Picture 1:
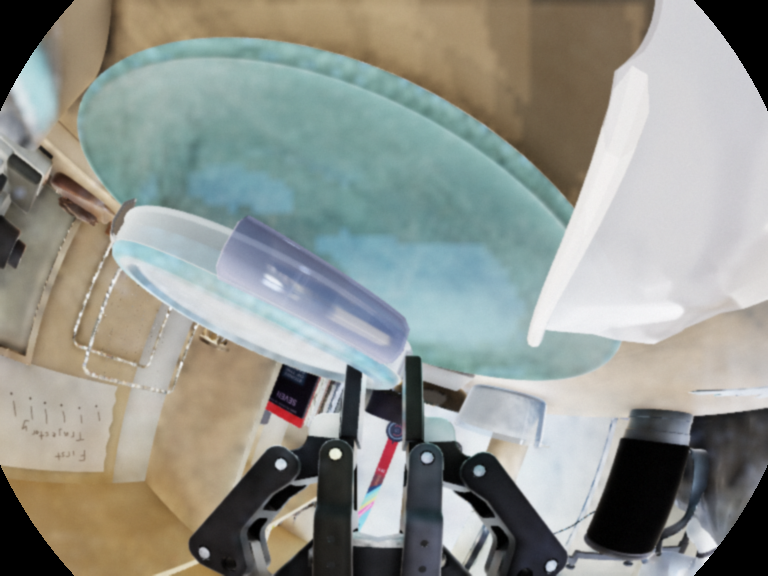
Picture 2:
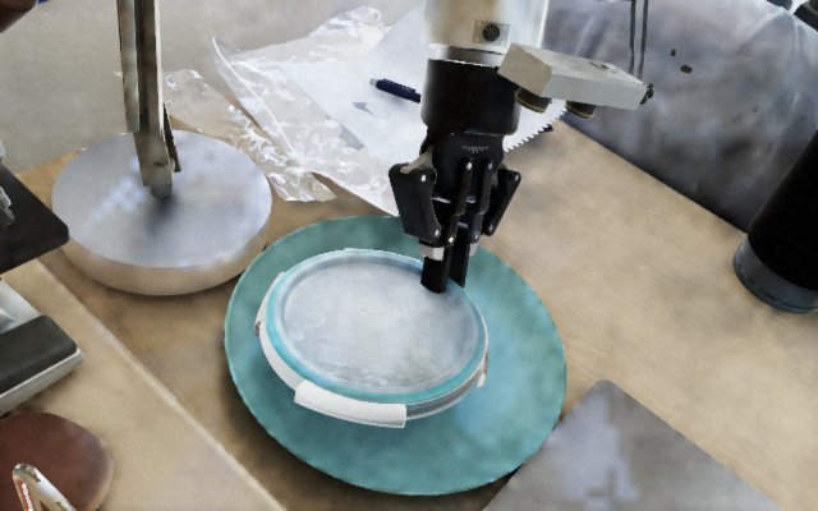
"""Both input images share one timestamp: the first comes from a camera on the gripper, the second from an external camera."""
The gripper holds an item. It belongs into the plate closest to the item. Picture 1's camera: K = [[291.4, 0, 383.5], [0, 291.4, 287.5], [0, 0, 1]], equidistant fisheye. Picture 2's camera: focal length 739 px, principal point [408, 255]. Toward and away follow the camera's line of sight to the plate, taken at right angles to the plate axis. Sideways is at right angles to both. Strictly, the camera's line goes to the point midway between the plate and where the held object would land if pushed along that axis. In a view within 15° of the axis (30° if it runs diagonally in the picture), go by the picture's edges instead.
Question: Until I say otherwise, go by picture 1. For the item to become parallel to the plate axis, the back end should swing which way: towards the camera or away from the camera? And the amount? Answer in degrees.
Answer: 8° away

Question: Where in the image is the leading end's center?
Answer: [259, 301]

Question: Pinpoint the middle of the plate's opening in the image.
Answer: [318, 300]

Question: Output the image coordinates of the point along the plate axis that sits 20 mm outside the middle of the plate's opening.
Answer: [303, 336]

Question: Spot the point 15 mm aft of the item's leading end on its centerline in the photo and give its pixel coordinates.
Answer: [248, 326]

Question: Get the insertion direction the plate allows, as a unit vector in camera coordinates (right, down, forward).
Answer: [0.35, -0.89, 0.29]

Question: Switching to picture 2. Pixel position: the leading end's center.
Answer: [372, 336]

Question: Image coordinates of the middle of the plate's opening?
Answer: [403, 333]

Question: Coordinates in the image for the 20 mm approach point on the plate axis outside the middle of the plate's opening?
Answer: [408, 317]

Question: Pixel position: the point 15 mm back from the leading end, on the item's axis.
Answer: [375, 322]

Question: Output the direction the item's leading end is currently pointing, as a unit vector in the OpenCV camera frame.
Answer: [-0.17, 0.79, 0.59]

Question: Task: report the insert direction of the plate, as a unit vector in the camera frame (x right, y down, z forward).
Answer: [-0.20, 0.70, 0.69]

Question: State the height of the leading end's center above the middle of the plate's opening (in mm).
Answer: 12.2

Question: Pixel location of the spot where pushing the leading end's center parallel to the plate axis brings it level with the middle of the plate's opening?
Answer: [370, 347]

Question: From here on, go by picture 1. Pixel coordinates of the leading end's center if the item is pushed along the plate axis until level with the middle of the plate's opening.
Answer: [269, 280]
